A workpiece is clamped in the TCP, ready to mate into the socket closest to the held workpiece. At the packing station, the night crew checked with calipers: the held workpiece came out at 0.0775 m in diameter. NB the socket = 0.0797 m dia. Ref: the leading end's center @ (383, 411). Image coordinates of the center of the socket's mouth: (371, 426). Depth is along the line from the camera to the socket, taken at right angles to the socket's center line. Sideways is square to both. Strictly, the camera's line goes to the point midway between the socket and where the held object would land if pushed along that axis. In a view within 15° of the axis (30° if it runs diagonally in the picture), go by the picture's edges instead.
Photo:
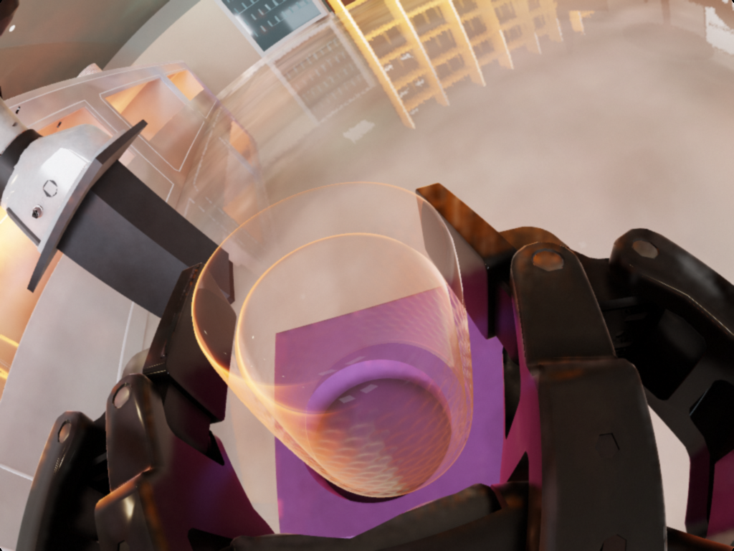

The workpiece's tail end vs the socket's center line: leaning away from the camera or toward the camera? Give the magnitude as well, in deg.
toward, 1°
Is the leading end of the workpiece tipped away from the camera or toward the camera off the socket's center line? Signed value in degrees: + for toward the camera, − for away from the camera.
-1
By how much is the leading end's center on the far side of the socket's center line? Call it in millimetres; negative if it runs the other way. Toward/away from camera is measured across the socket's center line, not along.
-5.5
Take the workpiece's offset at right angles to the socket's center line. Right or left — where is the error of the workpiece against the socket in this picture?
Right
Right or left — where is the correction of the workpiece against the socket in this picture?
Left
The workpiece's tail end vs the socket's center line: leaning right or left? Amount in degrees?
right, 1°
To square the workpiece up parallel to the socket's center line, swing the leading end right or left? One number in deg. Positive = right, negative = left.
+1
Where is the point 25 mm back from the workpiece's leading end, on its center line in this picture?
(372, 388)
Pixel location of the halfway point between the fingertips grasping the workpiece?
(315, 245)
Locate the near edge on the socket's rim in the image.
(412, 491)
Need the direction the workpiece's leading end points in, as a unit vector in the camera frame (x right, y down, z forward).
[0.21, 0.70, 0.68]
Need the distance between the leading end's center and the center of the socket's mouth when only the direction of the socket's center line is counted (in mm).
20.4 mm
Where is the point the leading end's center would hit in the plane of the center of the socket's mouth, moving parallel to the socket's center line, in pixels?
(391, 426)
